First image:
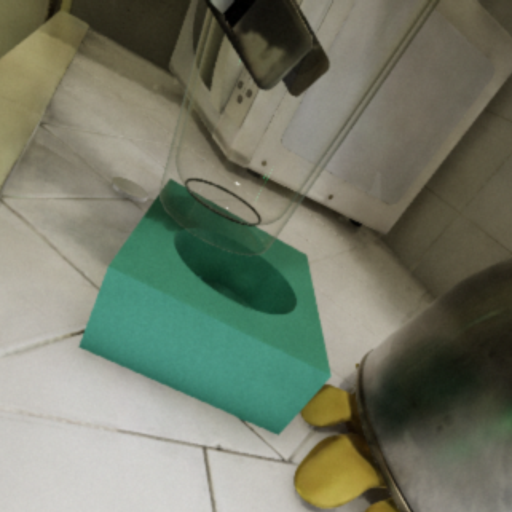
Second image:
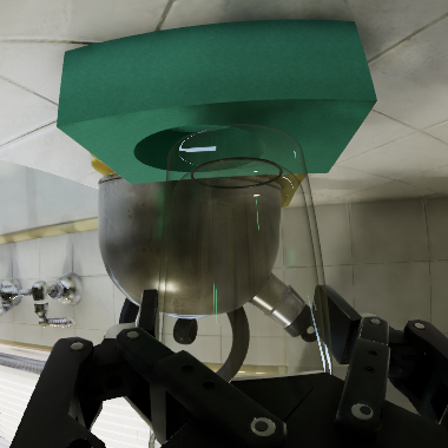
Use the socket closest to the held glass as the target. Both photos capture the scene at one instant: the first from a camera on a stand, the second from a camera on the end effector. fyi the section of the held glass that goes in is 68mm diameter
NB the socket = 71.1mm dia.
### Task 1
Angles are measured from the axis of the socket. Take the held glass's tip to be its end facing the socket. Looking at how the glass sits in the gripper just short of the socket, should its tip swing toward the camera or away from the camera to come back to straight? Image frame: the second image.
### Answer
Its tip should swing 2° toward the camera.
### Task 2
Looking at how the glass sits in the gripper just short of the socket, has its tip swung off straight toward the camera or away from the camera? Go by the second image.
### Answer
Its tip has swung 2° away from the camera.
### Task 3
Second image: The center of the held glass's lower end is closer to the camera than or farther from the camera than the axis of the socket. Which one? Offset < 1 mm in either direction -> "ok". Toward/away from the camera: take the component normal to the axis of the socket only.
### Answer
Closer
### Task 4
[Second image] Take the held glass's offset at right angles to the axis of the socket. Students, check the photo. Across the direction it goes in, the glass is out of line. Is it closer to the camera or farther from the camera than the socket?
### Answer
Closer
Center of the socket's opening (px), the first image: (238, 268)
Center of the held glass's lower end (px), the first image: (213, 223)
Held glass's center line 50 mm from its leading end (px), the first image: (259, 125)
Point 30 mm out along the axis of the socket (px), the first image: (268, 216)
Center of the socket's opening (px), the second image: (199, 152)
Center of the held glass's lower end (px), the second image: (234, 150)
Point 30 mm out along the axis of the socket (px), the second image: (202, 206)
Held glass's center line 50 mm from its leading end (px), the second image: (240, 254)
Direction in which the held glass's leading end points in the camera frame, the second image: [-0.02, -1.00, 0.06]
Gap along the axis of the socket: 7.9 mm
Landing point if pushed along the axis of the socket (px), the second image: (233, 135)
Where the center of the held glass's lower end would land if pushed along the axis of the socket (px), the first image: (207, 237)
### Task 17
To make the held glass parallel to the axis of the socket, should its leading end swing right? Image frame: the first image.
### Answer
No
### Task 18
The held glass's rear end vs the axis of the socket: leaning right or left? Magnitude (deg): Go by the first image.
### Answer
Left, 2°
